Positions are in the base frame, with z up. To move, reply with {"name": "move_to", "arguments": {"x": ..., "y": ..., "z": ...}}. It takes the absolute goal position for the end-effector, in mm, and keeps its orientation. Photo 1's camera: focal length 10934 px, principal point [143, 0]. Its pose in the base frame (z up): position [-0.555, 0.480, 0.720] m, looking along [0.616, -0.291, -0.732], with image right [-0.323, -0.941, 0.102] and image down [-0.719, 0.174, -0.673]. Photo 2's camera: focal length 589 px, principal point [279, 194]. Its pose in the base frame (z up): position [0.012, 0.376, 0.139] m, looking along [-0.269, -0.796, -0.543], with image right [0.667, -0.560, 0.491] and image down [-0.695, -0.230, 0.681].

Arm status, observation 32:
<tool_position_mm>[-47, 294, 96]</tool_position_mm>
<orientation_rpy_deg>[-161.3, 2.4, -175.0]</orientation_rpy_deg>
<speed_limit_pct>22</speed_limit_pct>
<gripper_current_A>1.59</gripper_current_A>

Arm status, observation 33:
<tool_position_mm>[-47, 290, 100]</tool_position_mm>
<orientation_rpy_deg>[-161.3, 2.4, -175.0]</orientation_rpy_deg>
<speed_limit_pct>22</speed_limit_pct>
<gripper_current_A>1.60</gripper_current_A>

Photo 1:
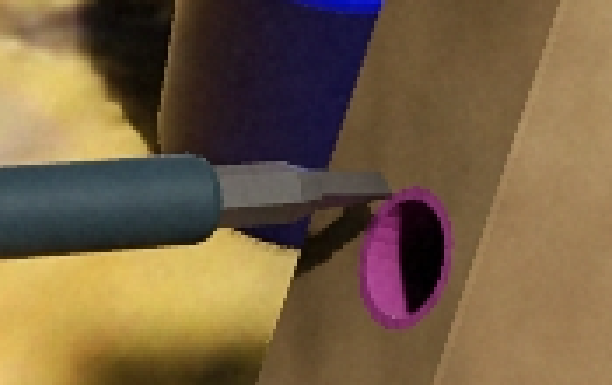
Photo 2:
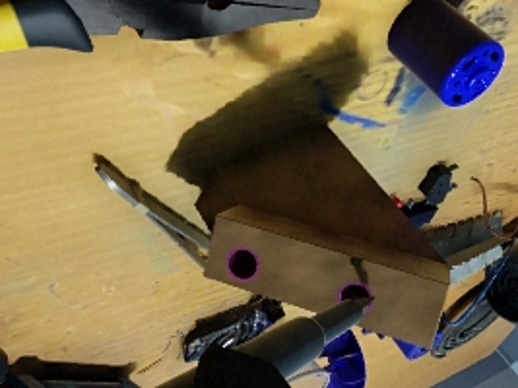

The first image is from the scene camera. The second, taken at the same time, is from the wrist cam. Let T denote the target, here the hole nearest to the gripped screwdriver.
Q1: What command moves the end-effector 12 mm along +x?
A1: {"name": "move_to", "arguments": {"x": -35, "y": 290, "z": 100}}
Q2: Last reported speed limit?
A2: 22%
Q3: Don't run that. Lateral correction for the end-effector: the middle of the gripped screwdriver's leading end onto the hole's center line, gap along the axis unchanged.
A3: {"name": "move_to", "arguments": {"x": -52, "y": 291, "z": 97}}
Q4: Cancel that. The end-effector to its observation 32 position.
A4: {"name": "move_to", "arguments": {"x": -47, "y": 294, "z": 96}}
